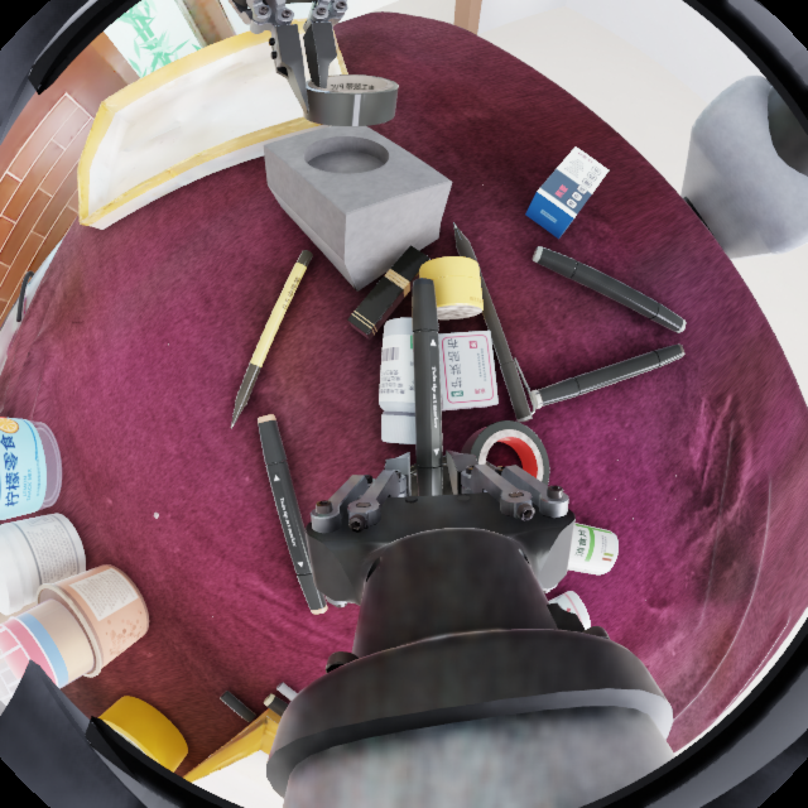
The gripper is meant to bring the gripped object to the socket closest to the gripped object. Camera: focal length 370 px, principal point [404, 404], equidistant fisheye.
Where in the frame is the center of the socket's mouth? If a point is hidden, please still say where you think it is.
[346, 153]

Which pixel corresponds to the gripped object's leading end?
[349, 113]

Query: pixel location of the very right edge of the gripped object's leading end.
[394, 114]

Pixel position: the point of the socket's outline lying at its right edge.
[389, 155]

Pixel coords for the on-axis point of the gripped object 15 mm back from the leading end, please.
[350, 92]

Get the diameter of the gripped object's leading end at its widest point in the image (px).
91

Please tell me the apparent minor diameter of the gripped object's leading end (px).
26

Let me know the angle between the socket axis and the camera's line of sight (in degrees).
63

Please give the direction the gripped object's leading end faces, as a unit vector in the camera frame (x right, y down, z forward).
[-0.12, 0.46, 0.88]

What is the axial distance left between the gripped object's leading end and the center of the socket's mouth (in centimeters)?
3.06

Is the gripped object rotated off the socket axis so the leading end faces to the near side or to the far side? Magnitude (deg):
4° to the near side
